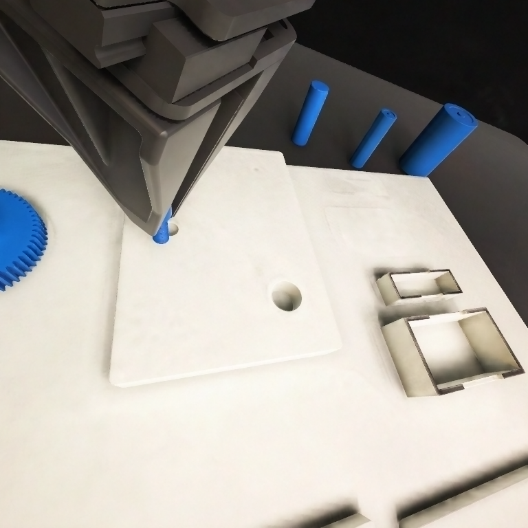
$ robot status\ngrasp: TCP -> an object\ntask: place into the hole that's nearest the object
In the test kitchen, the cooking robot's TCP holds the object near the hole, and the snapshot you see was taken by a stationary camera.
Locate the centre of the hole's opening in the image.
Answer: [169, 229]
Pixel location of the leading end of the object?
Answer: [161, 238]
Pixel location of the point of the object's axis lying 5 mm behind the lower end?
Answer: [160, 232]
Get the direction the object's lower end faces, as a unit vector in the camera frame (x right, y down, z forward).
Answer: [-0.26, 0.47, 0.84]
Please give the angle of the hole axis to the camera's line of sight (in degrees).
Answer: 37°
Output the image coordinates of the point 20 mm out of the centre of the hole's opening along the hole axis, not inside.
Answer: [166, 203]
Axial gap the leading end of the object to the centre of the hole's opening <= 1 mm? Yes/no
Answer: Yes
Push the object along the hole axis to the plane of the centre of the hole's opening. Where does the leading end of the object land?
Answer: [161, 238]
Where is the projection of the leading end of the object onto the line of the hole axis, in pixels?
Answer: [169, 228]
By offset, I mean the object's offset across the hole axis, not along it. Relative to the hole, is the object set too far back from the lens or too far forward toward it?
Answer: Too far forward toward the lens, 5.6 mm.
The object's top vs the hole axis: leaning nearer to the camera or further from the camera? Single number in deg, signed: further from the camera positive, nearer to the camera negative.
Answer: -1
